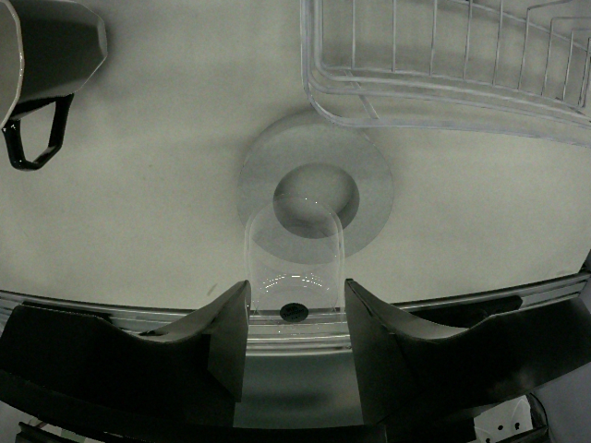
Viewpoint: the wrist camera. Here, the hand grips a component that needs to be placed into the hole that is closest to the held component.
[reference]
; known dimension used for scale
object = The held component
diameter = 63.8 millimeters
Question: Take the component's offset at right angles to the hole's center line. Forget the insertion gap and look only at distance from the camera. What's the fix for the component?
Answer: Move it toward the camera.

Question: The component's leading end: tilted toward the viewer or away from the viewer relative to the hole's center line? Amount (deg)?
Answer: Away, 4°

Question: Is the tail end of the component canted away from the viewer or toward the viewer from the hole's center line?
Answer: Toward

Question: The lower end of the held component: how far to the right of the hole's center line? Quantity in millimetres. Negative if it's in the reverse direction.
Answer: -18

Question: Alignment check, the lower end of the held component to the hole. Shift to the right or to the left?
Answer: Right

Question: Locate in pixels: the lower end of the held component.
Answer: (293, 238)

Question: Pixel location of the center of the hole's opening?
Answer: (316, 203)

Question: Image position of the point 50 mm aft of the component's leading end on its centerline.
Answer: (294, 289)

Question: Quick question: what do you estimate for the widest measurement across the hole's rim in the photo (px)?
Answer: 87 px

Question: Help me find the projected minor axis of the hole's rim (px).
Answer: 76 px

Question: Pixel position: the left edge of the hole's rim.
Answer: (273, 207)

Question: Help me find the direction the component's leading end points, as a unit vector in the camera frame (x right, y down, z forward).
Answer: [-0.01, -0.48, 0.88]

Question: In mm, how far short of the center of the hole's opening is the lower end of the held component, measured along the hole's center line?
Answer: 36 mm

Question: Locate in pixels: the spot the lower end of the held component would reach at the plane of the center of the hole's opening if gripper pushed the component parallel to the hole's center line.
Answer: (292, 210)

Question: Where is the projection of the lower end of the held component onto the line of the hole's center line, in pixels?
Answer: (321, 230)

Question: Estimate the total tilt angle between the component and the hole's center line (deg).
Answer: 4°
